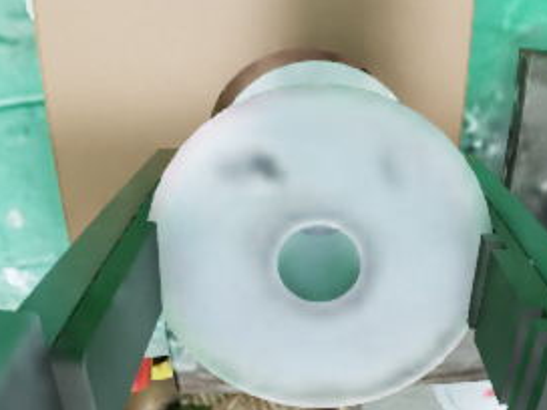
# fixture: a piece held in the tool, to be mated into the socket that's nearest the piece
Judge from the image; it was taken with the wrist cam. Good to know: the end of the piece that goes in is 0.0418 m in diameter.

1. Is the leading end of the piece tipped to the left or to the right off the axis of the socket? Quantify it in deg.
right, 1°

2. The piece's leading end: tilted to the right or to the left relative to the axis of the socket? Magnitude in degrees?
right, 1°

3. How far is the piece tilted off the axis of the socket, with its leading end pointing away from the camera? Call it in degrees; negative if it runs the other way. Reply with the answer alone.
11

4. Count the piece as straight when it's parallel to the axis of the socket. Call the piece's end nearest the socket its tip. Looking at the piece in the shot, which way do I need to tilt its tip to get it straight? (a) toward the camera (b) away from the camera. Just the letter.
a
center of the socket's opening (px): (303, 143)
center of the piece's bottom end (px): (316, 163)
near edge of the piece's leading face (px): (309, 60)
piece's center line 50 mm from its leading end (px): (322, 242)
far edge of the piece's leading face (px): (323, 259)
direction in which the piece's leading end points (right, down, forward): [0.04, -0.34, 0.94]
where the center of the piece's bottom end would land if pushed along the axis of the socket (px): (314, 142)
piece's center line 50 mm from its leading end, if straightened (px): (330, 310)
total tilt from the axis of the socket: 11°
